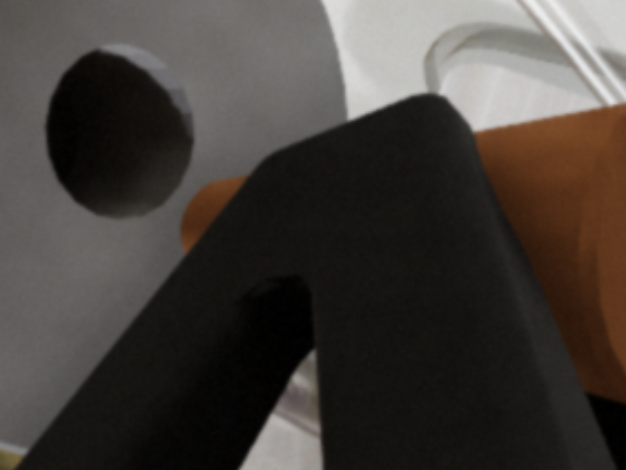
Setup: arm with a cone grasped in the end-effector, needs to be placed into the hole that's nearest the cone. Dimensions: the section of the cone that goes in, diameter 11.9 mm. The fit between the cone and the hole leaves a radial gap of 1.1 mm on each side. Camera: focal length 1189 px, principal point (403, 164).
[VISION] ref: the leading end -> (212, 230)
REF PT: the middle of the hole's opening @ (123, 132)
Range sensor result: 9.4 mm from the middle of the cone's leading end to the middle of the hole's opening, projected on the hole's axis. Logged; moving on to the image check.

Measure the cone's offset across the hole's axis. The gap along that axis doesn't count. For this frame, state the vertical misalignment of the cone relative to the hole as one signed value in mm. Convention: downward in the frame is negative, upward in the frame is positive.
-7.6 mm
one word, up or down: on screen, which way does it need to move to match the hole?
up
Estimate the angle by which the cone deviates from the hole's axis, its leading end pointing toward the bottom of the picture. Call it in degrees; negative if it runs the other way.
0
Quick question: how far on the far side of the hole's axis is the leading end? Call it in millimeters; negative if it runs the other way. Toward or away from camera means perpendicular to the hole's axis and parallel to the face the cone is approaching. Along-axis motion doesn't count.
1.9
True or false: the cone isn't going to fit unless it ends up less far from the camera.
True
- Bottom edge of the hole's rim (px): (121, 220)
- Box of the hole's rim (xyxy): [46, 45, 193, 219]
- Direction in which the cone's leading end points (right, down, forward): [-0.75, 0.01, 0.67]
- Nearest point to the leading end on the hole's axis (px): (194, 130)
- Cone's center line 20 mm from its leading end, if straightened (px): (402, 242)
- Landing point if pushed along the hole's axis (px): (141, 225)
